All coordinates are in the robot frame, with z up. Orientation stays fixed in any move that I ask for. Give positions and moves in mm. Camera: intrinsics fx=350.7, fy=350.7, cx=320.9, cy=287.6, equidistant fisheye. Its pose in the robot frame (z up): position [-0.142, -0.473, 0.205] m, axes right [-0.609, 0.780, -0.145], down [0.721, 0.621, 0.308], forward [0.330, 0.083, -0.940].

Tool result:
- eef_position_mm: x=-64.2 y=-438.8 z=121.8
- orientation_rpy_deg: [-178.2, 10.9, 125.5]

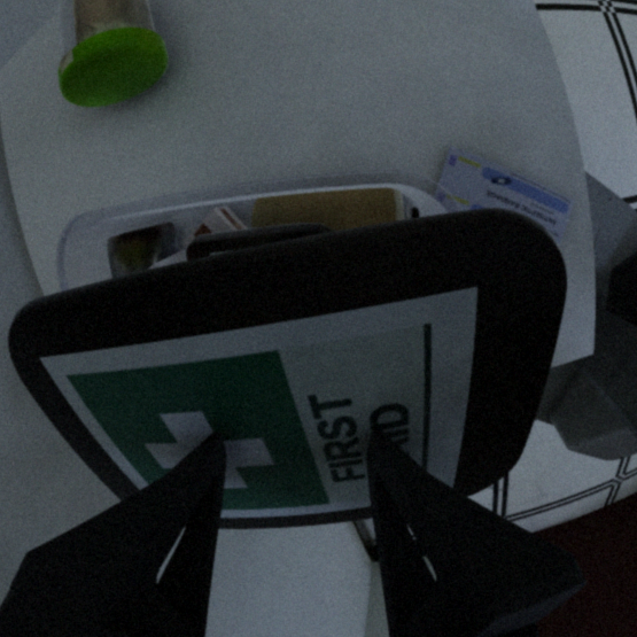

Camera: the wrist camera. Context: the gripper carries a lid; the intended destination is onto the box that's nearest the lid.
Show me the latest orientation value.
[-178.2, 10.9, 125.5]
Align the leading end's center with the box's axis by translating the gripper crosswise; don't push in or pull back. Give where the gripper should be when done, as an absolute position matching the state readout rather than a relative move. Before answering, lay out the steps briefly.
Now at x=-64.2 y=-438.8 z=121.8
Move by x=4.0 y=-30.3 z=0.0
x: -64.2 + 4.0 = -60.2
y: -438.8 - 30.3 = -469.1
z: 121.8 + 0.0 = 121.8
=> x=-60.2 y=-469.1 z=121.8
